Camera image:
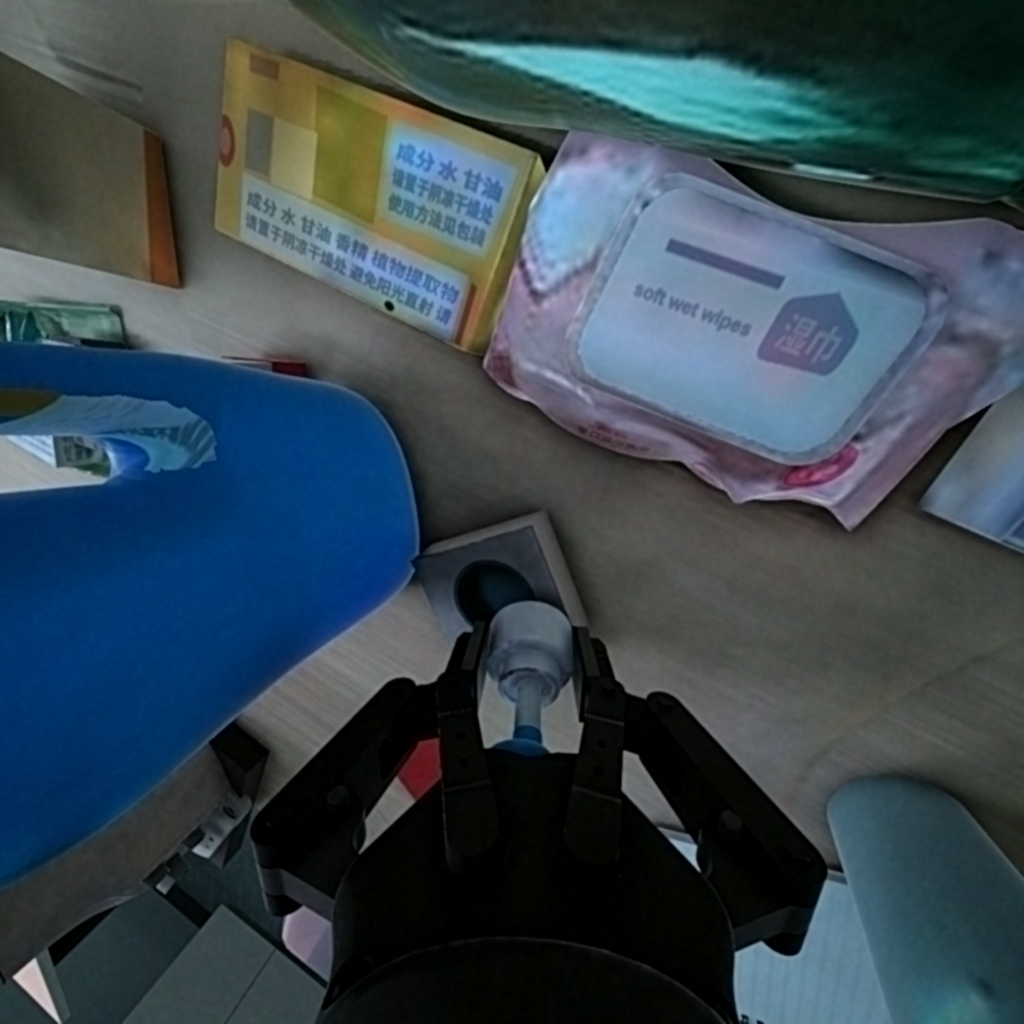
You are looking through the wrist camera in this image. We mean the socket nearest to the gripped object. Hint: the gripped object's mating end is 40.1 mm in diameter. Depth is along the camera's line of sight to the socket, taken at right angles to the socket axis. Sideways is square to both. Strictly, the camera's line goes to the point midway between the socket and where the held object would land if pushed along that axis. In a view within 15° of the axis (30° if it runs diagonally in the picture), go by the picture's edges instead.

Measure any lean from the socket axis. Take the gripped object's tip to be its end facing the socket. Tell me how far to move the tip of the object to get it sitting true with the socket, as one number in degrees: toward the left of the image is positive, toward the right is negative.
-18°
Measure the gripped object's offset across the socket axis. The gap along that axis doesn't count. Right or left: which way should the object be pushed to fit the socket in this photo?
It should be pushed to the left.
